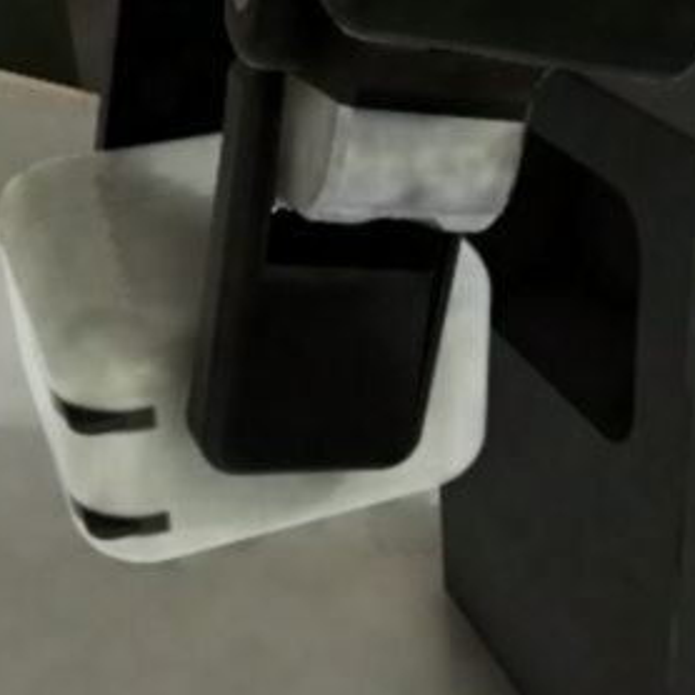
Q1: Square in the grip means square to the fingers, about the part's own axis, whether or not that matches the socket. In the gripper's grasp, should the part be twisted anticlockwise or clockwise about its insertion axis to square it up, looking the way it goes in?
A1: Anticlockwise

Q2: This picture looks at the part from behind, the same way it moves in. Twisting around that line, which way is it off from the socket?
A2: Clockwise.

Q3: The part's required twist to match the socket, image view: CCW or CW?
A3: CCW

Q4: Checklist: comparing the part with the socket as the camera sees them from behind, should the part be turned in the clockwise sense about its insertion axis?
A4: No
